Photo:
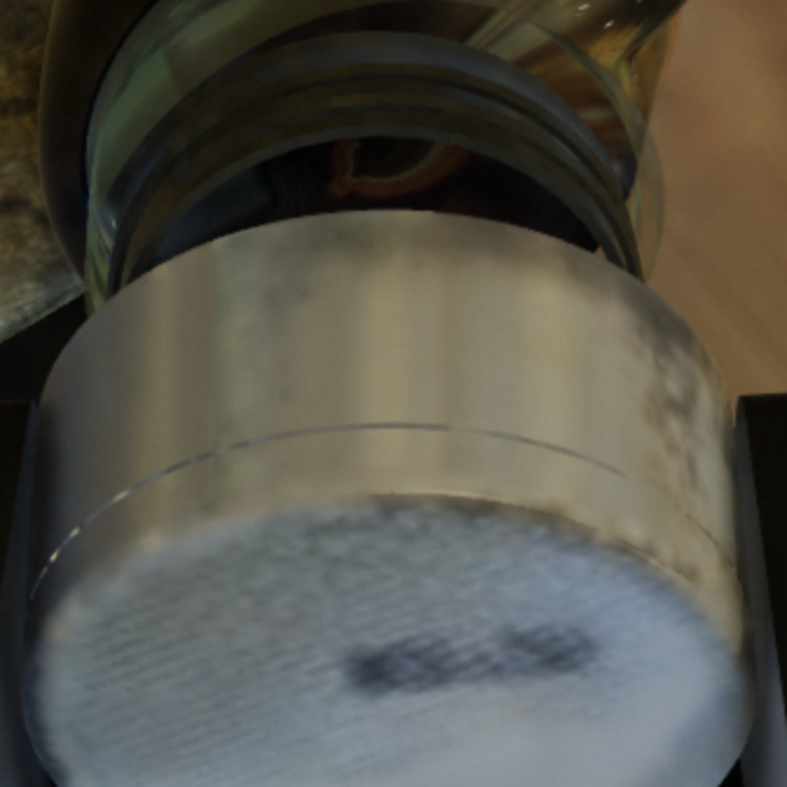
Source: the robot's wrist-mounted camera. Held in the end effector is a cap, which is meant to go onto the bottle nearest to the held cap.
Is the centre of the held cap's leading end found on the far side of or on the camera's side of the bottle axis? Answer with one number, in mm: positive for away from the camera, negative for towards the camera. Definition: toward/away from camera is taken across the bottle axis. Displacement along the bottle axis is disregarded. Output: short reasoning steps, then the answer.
Leading end at (382, 451), bottle at (377, 348)
Gap along the axis ≈ 12.7 mm
Pushed straight on, it lands at (375, 328)
Its miss has a component of 20.6 px towards the camera
Scale that way ≈ 12.91 px/mm
Offset = 20.6 / 12.91 = 1.6 mm
=> -1.6

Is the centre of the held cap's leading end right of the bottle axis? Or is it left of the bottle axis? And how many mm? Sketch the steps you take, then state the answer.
Leading end at (382, 451), bottle at (377, 348)
Gap along the axis ≈ 12.7 mm
Pushed straight on, it lands at (375, 328)
Its miss has a component of 0.5 px left
Scale that way ≈ 15.82 px/mm
Offset = 0.5 / 15.82 = 0.0 mm
=> 0.0 mm

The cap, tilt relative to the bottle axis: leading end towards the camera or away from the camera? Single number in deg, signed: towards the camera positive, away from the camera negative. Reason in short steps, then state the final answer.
If it were straight, the cap would be seen about 38° from end-on
It's seen about 50° from end-on
Its rear end leans 50 - 38 = 12° away from the camera, so its leading end points towards the camera
=> 12

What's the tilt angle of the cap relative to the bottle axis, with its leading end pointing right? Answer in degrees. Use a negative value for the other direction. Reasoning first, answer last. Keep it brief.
Leading end at (382, 451)
10 mm back along its center line: (385, 589)
If it were straight, that would be at (389, 562)
The difference has a component of 5.3 px left
At about 17.89 px/mm, that's 5.3 / 17.89 = 0.3 mm
Its rear end leans asin(0.3 / 10) = 2° that way, so its leading end points right
=> 2
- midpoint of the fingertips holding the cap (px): (385, 499)
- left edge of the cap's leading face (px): (38, 462)
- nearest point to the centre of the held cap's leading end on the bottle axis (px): (384, 472)
